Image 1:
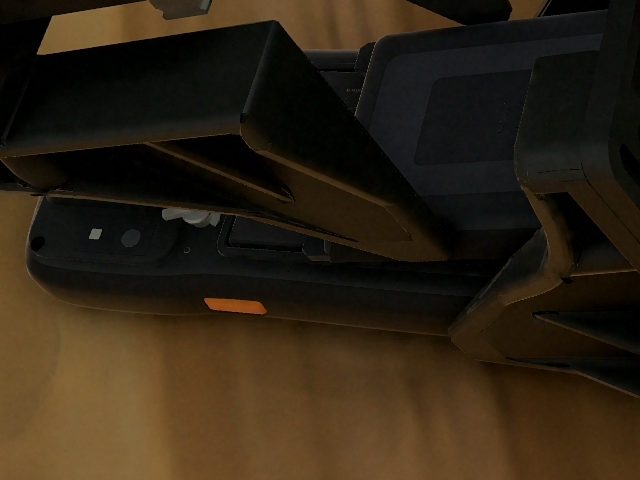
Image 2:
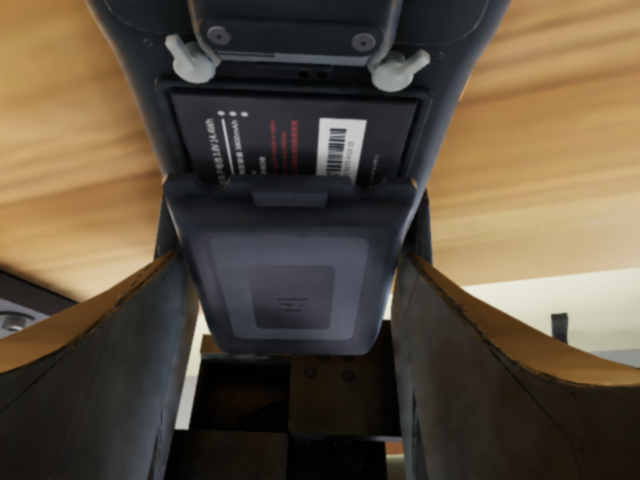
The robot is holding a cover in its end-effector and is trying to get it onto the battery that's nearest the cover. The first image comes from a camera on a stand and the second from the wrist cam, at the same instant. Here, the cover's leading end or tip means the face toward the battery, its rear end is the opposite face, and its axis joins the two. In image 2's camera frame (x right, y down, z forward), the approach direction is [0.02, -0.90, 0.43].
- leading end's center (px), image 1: (519, 138)
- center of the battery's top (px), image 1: (399, 157)

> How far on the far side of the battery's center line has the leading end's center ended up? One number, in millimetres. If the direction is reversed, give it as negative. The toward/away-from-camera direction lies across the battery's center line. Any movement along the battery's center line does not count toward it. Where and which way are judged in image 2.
30.1

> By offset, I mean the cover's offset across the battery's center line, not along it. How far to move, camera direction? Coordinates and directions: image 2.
30.1 mm toward the camera.
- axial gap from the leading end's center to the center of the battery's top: 10.3 mm
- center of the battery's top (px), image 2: (295, 194)
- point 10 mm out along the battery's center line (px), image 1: (388, 132)
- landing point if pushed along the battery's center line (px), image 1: (528, 165)

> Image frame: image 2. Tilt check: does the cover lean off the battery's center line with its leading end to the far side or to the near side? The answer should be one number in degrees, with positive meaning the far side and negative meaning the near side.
9

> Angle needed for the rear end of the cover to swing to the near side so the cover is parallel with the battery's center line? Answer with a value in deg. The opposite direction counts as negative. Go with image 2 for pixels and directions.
-9

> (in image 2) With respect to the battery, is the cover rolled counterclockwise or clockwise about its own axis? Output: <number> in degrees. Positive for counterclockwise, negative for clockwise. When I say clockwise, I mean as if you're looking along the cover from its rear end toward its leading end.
1
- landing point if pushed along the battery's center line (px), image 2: (294, 243)
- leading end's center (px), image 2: (293, 274)
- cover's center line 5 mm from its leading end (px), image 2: (292, 289)
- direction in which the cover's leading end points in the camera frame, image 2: [0.00, -0.82, 0.57]
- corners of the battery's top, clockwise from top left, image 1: (283, 64), (578, 74), (535, 265), (224, 238)
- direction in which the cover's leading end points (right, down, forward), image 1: [0.44, 0.52, 0.73]
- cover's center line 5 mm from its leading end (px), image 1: (511, 125)
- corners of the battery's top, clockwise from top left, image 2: (169, 95), (422, 107), (372, 254), (215, 249)
